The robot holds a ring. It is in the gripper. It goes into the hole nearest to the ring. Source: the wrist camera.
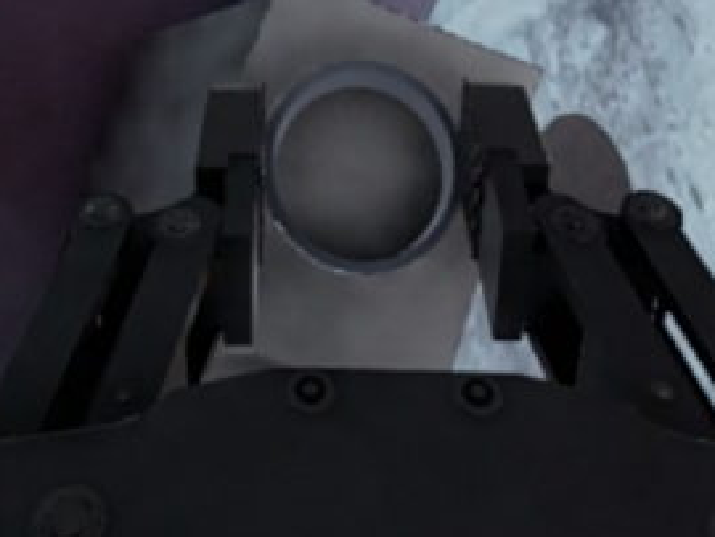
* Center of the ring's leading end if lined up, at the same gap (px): (356, 153)
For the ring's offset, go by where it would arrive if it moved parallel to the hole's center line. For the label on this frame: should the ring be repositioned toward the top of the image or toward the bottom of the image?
Top
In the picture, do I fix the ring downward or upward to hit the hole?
Fix it upward in the picture.
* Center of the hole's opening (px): (353, 160)
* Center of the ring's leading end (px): (358, 172)
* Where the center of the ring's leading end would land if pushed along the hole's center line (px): (355, 178)
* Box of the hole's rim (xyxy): [256, 61, 451, 266]
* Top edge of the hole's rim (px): (350, 60)
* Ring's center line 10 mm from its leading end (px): (361, 166)
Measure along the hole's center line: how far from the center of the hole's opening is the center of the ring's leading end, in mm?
Hard to tell from nearly end-on: probably 1 to 22 mm. A side view would settle it.
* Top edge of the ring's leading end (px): (355, 76)
